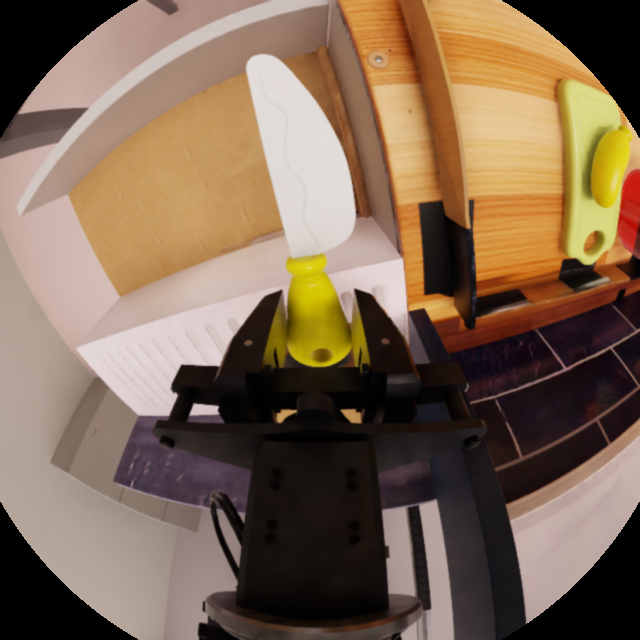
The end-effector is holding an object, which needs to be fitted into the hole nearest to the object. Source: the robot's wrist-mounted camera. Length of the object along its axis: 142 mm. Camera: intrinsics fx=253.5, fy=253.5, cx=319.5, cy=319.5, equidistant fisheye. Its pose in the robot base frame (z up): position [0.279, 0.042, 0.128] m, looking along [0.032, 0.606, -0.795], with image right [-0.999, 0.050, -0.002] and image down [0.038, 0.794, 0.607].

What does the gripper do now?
Tilt the object's tail end 4 degrees right and 2 degrees toward the camera, pivoting on its leading end. Move the object 3.2 mm left and 6.1 mm away from the camera. Then slide it straight in.

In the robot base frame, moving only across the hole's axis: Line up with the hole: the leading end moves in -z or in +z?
-z

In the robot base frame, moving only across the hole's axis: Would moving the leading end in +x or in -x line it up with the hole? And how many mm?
+x, 3.5 mm

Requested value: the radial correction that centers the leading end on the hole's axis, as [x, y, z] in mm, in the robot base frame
[3.5, 0.0, -5.9]

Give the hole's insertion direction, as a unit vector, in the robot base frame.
[0.00, 1.00, 0.00]

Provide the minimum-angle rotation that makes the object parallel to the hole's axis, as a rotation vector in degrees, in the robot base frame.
[-2, 0, -4]

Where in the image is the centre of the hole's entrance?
(316, 358)

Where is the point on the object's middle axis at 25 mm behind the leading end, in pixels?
(317, 325)

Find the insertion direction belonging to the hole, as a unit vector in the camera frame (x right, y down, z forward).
[0.05, 0.79, 0.61]

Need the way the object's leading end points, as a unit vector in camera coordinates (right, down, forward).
[0.11, 0.81, 0.58]

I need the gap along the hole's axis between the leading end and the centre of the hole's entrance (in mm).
2.6 mm

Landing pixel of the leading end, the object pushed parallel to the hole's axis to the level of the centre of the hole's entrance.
(323, 366)

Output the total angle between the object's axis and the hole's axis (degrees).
4 degrees
